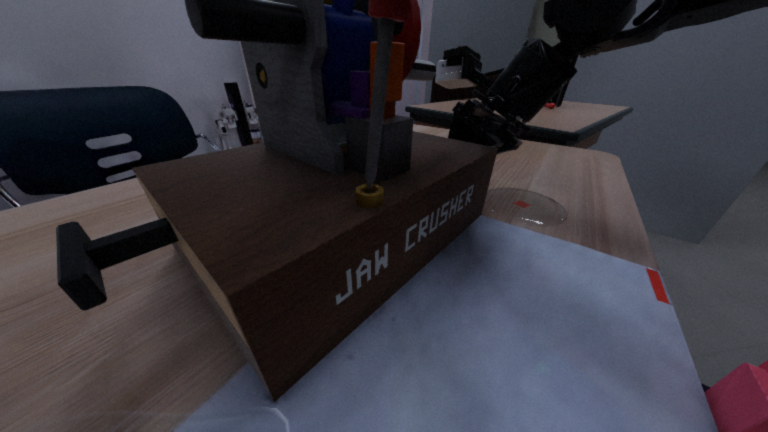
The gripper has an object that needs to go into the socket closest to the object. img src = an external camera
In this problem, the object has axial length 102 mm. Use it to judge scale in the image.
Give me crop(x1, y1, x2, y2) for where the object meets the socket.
crop(330, 130, 430, 230)
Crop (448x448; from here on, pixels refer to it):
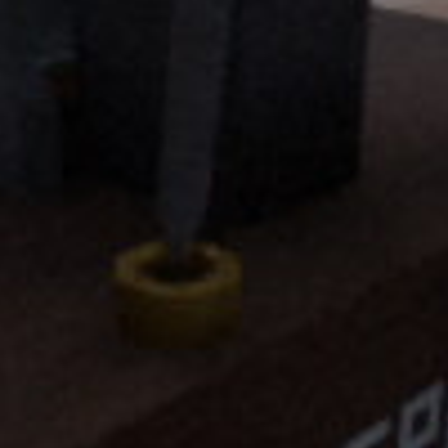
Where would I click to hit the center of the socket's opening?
[176, 265]
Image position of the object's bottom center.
[175, 257]
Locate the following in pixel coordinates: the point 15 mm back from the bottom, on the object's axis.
[187, 143]
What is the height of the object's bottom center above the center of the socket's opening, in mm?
2.6
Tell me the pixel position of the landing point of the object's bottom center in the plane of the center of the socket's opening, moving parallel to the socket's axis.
[175, 276]
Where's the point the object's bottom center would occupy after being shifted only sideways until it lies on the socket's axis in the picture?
[176, 246]
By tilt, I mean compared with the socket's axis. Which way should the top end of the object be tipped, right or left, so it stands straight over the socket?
It should be tipped left.
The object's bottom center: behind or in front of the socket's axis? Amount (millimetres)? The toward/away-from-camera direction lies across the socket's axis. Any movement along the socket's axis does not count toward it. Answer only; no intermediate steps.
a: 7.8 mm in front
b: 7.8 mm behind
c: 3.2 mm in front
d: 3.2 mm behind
c
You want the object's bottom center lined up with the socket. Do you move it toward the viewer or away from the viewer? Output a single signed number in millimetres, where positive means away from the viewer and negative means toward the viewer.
3.2
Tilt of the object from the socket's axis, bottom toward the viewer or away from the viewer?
away
